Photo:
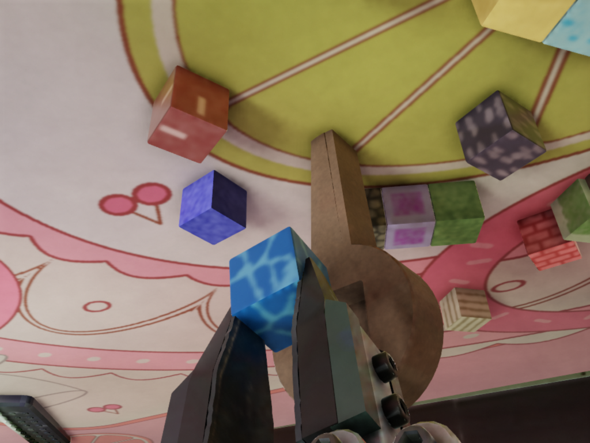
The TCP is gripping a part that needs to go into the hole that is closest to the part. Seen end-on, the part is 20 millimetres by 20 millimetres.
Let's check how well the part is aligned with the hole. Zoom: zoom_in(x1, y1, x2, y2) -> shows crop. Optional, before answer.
zoom_in(200, 193, 450, 443)
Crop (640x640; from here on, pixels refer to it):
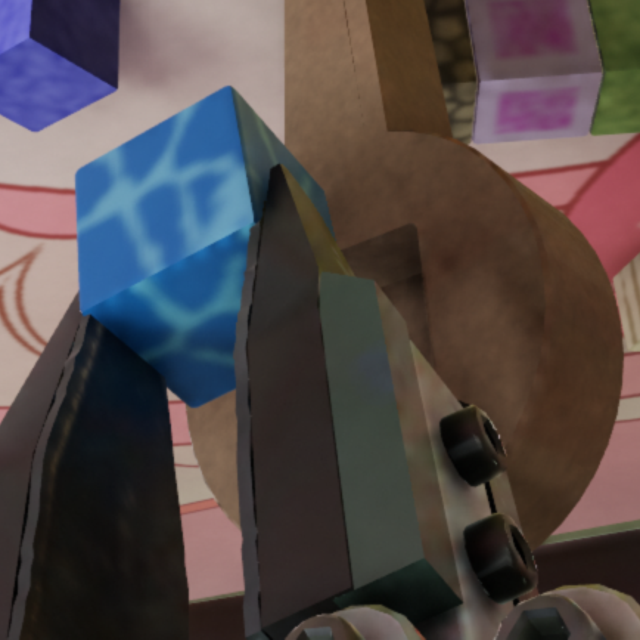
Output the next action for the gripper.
Tilt the part's rear end 13.1° down in the image, pivoting on its leading end. Turn it 13.3° clockwise, as seen from its rear end. Move the part 0.9 mm up in the image and 2.9 mm farther from the camera. Then slide it straight in.
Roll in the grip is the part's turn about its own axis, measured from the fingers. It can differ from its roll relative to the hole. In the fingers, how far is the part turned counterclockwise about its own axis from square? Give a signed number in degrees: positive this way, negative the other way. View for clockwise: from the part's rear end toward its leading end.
-0.9
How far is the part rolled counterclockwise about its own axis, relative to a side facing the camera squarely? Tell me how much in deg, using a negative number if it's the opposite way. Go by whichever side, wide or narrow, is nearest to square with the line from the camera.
-26.3
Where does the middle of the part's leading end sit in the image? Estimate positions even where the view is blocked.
(262, 298)
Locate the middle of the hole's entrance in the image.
(348, 332)
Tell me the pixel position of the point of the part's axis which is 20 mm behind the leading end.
(156, 192)
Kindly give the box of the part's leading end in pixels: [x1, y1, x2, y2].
[176, 190, 360, 414]
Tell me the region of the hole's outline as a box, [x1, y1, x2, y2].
[272, 220, 437, 445]
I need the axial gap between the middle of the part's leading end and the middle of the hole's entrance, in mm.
18.6 mm
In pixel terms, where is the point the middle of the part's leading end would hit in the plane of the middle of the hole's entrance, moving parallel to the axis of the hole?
(362, 348)
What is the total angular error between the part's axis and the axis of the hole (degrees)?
13.1°
